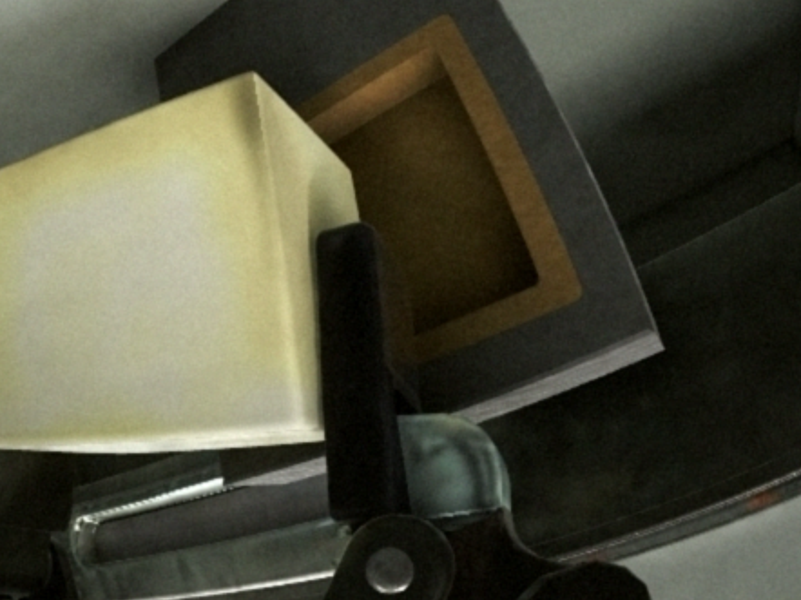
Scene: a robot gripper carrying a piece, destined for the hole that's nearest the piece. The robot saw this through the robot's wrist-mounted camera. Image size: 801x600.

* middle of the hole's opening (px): (348, 223)
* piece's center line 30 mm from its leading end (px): (134, 293)
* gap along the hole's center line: 8.6 mm
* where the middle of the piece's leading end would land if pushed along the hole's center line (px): (261, 329)
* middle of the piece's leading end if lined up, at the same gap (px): (322, 209)
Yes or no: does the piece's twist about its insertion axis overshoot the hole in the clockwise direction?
Yes
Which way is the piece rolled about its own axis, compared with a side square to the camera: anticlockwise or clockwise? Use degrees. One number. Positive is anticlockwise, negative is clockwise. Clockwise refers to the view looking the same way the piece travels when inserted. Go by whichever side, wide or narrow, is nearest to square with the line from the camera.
24
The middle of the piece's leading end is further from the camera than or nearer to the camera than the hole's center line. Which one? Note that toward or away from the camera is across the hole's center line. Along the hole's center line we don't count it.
further
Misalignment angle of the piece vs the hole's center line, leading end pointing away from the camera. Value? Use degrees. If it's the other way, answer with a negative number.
13
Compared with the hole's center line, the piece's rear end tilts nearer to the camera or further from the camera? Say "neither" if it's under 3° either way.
nearer
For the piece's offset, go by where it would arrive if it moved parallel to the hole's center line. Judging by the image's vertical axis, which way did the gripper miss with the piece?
Down
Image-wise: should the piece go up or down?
Up
